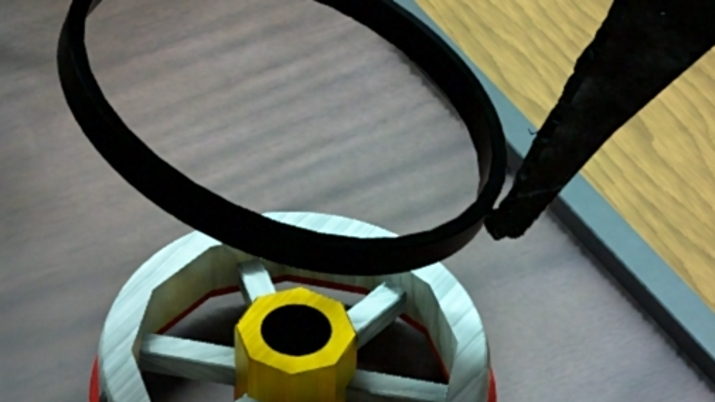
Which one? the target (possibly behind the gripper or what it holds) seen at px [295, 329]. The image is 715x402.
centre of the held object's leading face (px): [280, 113]
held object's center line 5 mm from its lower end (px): [291, 89]
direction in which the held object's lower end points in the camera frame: [-0.38, 0.71, 0.59]
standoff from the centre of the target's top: 44.8 mm
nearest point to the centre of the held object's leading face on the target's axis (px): [302, 133]
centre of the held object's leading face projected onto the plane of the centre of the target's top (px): [274, 310]
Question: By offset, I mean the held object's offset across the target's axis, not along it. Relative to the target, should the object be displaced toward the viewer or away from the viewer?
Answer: Toward the viewer
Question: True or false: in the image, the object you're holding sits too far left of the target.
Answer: True
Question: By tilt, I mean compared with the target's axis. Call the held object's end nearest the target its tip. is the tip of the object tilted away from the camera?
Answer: no
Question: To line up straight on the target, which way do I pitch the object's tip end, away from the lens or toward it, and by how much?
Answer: Away from the lens, 5.4°
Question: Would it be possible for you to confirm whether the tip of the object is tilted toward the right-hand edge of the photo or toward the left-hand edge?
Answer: It is tilted toward the left-hand edge.
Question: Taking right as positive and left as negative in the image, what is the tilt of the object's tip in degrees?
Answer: -18.5°
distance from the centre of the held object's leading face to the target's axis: 5.6 mm
